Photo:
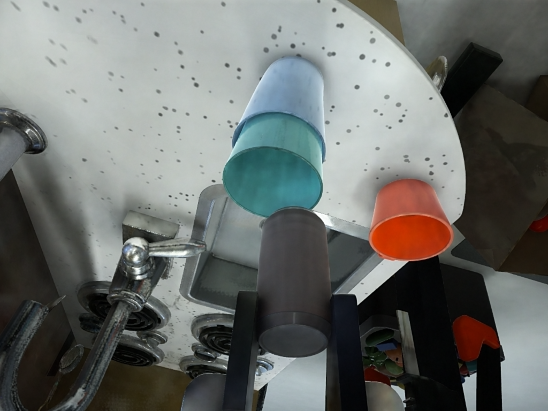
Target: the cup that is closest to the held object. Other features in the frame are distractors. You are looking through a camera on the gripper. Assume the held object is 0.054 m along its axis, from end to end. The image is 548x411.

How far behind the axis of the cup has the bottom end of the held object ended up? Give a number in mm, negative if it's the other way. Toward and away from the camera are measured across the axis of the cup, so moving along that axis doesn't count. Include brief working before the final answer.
Leading end at (293,225), cup at (272,186)
Gap along the axis ≈ 20.0 mm
Pushed straight in, it lands at (298,192)
Its miss has a component of 1.7 px away from the viewer
Scale that way ≈ 1.45 px/mm
Offset = 1.7 / 1.45 = 1.2 mm
=> 1.2

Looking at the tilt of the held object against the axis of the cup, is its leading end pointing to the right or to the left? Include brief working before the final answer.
Leading end at (293,225)
50 mm back along its center line: (293,331)
If it were straight, that would be at (277,336)
The difference has a component of 13.8 px to the right
At about 2.89 px/mm, that's 13.8 / 2.89 = 4.8 mm
Its rear end leans asin(4.8 / 50) = 6° that way, so its leading end points to the left
=> left

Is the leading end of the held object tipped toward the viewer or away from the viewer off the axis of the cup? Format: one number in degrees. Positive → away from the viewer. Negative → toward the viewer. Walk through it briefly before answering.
If it were straight, the held object would be seen about 52° from end-on
It's seen about 46° from end-on
Its rear end leans 52 - 46 = 6° toward the viewer, so its leading end points away from the viewer
=> 6
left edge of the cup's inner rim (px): (224,177)
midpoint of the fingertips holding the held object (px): (294,301)
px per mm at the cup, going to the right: 2.1
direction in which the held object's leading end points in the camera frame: [0.04, -0.69, 0.73]
